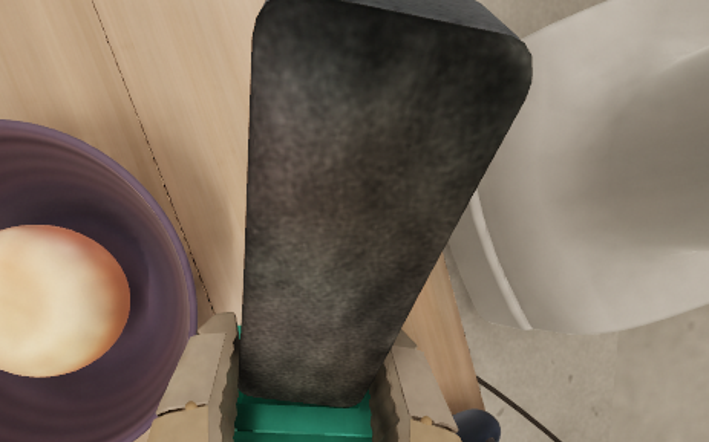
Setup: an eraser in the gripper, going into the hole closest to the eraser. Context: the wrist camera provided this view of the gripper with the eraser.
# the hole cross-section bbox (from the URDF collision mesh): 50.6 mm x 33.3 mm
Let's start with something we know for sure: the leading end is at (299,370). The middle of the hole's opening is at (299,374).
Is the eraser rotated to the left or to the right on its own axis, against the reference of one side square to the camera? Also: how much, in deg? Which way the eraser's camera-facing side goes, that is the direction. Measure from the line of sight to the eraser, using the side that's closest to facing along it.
9 degrees right
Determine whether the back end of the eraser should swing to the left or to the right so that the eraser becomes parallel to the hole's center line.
Left
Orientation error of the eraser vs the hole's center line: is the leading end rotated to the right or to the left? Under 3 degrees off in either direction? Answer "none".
Left
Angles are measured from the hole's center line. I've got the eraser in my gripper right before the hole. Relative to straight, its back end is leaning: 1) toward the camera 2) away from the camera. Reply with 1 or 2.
1
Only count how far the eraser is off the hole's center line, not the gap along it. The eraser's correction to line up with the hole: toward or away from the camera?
Away
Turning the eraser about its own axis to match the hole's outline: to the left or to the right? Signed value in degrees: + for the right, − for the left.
1
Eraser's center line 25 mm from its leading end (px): (308,336)
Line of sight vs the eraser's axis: 32 degrees
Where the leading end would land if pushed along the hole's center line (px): (299,377)
